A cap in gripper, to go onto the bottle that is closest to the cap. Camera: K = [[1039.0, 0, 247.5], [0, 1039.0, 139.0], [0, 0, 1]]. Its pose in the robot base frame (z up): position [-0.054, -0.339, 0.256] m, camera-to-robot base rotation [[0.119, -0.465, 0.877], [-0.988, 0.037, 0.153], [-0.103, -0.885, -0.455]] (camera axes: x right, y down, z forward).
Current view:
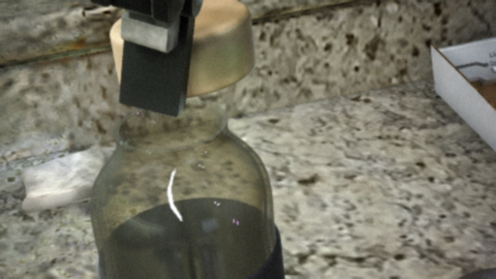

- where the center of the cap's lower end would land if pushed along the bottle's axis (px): [192, 104]
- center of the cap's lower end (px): [188, 73]

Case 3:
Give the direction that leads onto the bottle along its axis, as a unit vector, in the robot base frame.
[0.00, 0.00, -1.00]

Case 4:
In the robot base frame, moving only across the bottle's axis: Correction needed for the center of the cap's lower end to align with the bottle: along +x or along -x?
-x
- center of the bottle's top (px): [170, 124]

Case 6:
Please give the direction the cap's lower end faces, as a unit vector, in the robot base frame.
[-0.03, -0.03, -1.00]
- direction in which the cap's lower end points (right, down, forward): [0.13, 0.90, 0.42]
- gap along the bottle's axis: 12 mm

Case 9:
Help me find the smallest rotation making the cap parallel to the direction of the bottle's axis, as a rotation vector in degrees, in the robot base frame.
[2, -2, 0]

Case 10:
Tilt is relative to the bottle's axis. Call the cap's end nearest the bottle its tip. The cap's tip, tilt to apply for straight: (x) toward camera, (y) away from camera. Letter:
y

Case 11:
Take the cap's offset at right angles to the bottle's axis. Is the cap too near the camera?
No
